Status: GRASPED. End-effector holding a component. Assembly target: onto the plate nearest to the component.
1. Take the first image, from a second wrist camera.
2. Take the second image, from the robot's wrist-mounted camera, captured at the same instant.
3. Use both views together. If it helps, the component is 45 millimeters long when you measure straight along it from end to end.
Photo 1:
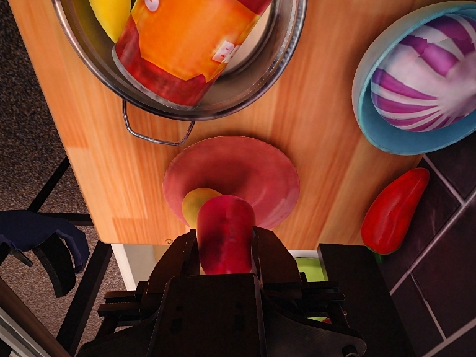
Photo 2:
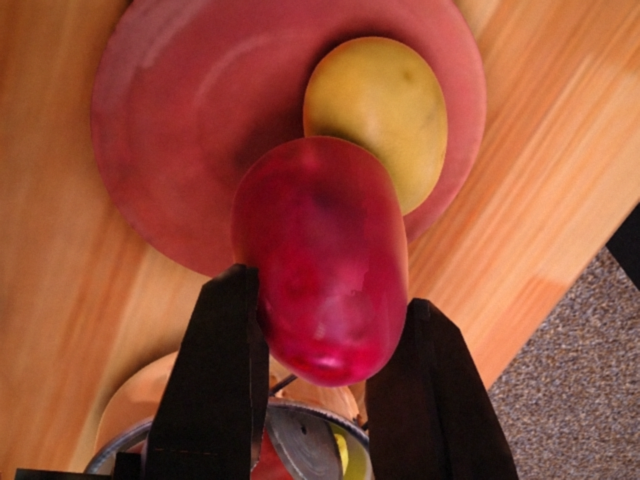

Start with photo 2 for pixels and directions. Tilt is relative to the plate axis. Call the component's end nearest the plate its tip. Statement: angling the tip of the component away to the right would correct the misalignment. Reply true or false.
false

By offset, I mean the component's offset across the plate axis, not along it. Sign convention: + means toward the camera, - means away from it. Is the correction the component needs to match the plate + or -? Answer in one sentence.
The correction is +.

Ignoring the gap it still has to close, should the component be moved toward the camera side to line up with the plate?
Yes

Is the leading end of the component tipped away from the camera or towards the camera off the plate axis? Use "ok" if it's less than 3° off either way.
ok
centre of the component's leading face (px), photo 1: [228, 217]
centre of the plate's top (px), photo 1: [231, 192]
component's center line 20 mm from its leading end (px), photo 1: [228, 243]
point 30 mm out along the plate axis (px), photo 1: [231, 224]
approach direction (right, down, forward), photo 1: [-0.01, -0.65, 0.76]
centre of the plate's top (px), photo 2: [293, 133]
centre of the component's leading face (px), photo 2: [310, 213]
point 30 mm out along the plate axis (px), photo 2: [309, 200]
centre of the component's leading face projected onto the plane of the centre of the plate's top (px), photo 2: [295, 150]
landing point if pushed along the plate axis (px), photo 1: [228, 187]
